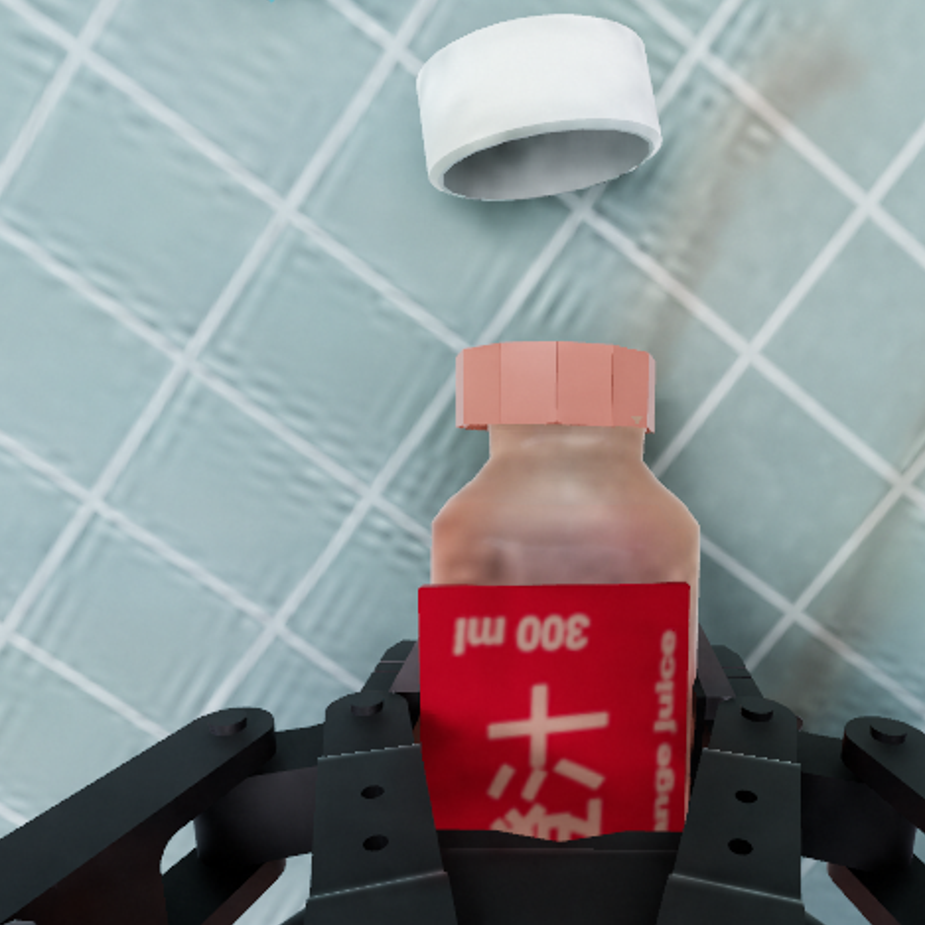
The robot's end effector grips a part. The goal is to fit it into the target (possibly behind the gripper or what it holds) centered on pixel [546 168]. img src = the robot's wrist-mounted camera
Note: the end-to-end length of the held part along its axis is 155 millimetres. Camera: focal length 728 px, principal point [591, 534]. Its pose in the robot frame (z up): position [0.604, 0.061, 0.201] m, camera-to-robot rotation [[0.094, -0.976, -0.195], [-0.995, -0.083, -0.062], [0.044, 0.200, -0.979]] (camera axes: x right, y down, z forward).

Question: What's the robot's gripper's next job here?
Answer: Swing the part's rear end 10° to the right and 7° away from the viewer, pivoting on its leading end. Shift the part 4.0 mm to the right and 5.2 mm away from the viewer. Then slide it straight in.
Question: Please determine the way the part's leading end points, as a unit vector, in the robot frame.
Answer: [0.99, 0.07, -0.11]
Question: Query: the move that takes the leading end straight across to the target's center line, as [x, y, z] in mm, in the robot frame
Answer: [1.0, -3.9, -5.1]
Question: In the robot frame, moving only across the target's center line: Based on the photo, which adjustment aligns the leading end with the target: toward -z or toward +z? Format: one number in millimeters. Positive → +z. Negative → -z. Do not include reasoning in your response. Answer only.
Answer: -5.1
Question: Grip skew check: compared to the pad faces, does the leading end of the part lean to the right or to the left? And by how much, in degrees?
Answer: 1° left
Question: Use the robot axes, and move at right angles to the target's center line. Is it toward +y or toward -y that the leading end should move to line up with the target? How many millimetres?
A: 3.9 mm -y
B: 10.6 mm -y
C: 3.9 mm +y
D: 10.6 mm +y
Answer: A
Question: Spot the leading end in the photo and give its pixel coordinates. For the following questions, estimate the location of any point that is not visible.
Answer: [556, 358]
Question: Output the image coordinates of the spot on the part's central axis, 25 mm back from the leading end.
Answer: [554, 495]
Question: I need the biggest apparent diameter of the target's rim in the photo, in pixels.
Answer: 208
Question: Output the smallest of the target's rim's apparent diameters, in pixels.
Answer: 62
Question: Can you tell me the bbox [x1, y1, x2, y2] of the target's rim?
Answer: [443, 128, 648, 199]
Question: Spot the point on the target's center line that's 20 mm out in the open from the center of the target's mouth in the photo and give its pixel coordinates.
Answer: [565, 282]
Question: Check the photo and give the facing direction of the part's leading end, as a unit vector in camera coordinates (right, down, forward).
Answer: [0.02, -1.00, -0.09]
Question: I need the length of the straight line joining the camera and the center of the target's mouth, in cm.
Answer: 14.7 cm
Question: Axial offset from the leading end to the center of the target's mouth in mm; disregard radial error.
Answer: 33.4 mm
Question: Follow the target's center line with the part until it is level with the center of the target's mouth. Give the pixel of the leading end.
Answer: [523, 163]
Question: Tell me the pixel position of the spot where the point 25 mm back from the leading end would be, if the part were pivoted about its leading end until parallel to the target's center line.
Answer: [579, 492]
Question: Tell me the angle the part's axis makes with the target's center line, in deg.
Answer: 12
